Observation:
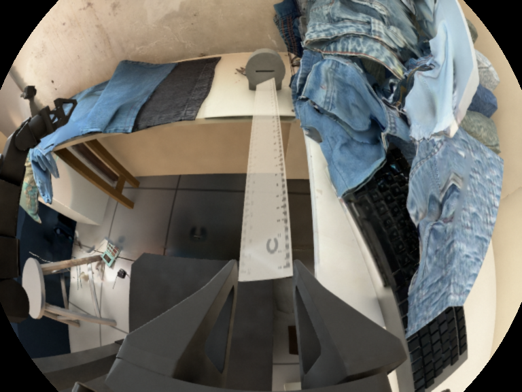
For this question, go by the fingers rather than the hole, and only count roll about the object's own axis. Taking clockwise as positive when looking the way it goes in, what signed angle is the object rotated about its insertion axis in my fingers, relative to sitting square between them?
-24°

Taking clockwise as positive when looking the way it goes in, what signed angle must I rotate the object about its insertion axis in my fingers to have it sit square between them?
24°

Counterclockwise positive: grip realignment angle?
-24°

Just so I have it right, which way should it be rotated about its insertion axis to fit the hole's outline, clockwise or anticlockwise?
Clockwise

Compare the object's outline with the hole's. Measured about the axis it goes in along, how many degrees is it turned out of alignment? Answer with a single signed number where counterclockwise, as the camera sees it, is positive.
+25 degrees

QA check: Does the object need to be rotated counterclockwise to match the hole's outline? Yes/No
No

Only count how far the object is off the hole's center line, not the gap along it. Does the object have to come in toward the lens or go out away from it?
in
